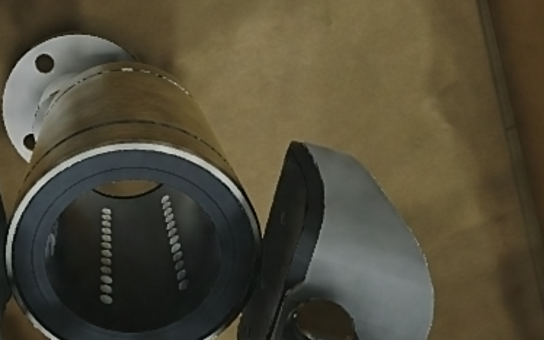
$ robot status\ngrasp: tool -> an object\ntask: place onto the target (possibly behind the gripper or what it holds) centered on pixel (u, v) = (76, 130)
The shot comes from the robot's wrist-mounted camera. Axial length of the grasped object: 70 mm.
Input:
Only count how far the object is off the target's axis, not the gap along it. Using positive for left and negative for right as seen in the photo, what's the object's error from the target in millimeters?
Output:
-15.2 mm
